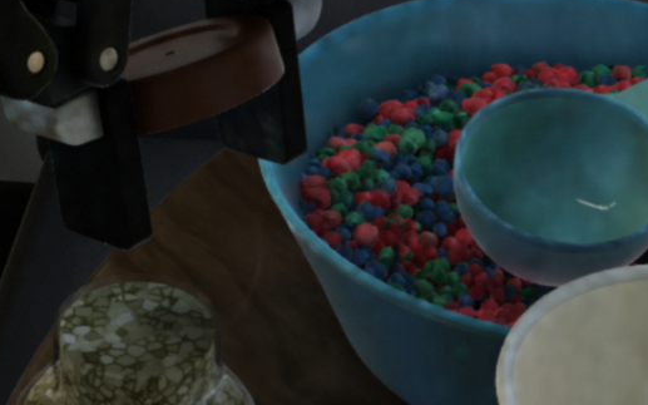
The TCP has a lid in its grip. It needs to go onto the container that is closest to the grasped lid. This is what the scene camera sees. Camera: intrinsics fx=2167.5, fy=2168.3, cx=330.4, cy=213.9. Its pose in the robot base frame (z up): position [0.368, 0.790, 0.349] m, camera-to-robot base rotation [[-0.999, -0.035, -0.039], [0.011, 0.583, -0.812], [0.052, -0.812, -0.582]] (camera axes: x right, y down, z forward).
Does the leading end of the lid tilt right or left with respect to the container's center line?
right
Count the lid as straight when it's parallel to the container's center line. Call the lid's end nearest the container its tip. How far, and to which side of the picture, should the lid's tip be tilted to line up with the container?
18° to the left
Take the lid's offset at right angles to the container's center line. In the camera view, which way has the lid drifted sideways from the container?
To the right
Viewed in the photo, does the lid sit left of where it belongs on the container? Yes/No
No
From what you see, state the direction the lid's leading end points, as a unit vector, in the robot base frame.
[-0.33, 0.30, -0.89]
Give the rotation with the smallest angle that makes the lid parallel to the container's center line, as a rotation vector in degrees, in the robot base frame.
[-18, -19, 0]
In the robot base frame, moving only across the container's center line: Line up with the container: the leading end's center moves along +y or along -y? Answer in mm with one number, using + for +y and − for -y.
20.2
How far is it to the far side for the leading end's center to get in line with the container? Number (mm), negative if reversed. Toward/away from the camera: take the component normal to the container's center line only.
-19.7
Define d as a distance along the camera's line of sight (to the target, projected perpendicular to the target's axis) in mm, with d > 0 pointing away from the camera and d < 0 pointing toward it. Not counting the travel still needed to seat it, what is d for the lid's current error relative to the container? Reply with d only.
19.7
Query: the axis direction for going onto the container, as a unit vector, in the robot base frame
[0.00, 0.00, -1.00]
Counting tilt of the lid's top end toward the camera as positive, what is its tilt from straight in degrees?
-20°
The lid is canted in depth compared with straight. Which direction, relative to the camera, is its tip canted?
Toward the camera
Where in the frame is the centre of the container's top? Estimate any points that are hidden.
(137, 324)
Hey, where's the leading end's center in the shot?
(185, 100)
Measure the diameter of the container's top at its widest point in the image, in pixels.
168 px
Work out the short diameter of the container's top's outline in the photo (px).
105 px
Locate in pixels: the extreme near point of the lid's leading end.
(175, 128)
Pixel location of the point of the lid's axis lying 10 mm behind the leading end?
(171, 56)
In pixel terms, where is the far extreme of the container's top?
(138, 272)
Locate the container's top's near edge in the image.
(136, 379)
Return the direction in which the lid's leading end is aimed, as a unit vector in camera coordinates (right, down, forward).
[0.28, 0.91, 0.29]
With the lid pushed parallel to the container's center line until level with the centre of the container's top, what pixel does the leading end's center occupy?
(183, 269)
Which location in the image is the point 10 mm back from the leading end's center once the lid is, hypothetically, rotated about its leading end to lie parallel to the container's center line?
(186, 60)
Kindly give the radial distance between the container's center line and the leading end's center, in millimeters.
22.2 mm
